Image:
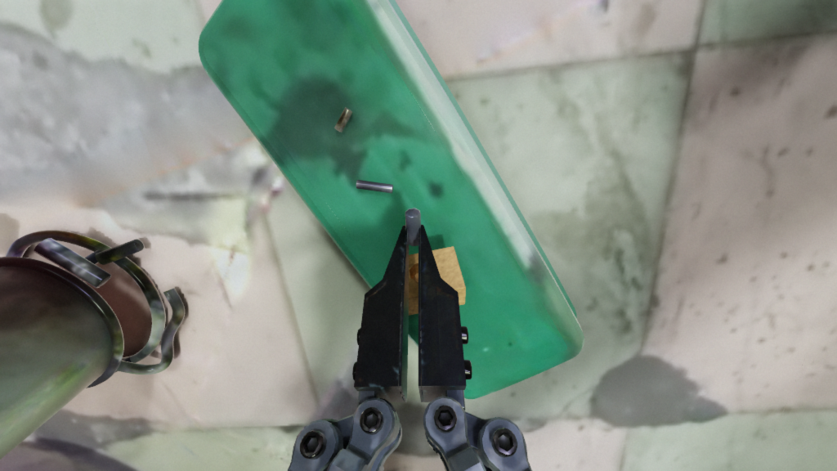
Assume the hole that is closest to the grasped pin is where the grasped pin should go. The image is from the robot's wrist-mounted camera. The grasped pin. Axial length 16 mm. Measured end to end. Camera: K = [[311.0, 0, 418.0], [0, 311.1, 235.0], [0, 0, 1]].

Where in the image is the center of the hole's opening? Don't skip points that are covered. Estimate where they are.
[420, 272]
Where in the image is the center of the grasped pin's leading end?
[414, 241]
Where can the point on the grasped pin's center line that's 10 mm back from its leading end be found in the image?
[413, 223]
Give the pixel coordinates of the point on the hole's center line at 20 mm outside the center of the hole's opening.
[416, 248]
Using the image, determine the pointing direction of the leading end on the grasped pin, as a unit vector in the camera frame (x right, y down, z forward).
[0.02, 0.68, 0.73]
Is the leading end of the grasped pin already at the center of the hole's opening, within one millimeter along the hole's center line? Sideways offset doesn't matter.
no
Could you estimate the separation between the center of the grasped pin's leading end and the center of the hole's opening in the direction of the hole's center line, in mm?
28.8
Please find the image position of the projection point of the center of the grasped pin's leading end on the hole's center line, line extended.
[414, 236]
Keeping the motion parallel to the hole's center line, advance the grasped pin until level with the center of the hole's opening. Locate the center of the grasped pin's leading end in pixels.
[420, 277]
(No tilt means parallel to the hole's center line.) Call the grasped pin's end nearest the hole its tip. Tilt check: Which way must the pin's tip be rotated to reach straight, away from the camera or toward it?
The tip must be rotated 5° away from the camera.
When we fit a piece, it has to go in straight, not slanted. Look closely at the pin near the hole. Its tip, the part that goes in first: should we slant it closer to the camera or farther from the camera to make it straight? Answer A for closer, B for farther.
B
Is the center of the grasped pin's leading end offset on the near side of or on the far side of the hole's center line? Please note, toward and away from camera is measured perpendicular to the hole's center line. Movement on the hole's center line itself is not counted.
near side
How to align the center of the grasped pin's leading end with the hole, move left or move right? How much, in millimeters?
0.5 mm right
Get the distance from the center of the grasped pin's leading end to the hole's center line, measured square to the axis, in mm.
2.7
